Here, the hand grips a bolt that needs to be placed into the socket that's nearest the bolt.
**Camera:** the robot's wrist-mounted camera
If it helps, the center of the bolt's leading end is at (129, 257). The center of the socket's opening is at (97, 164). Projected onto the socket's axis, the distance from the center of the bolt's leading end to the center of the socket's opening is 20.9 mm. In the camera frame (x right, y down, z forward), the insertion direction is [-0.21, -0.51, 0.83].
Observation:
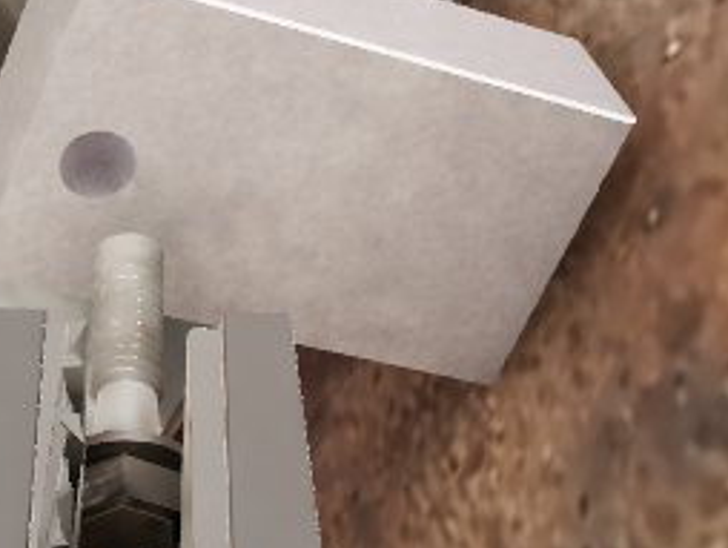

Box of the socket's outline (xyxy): [58, 130, 136, 198]
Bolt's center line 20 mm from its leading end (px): (127, 398)
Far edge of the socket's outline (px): (105, 196)
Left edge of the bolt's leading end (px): (94, 261)
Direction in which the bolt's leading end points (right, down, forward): [-0.04, -0.70, 0.71]
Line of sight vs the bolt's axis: 47.4°
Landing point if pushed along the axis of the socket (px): (104, 162)
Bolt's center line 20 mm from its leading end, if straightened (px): (156, 364)
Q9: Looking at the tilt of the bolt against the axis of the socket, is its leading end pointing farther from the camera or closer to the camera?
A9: Closer
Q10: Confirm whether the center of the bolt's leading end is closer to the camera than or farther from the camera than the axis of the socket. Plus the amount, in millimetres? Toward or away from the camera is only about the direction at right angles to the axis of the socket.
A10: 0 mm
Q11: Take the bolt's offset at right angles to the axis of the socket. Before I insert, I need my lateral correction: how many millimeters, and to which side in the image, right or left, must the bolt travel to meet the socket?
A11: 1 mm, left
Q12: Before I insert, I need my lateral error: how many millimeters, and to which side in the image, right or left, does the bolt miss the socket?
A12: 1 mm, right
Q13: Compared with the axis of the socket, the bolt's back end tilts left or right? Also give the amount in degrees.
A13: 11.2° left
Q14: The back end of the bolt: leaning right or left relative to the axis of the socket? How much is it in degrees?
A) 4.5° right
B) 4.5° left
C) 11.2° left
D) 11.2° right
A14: C
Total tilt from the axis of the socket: 16.3°
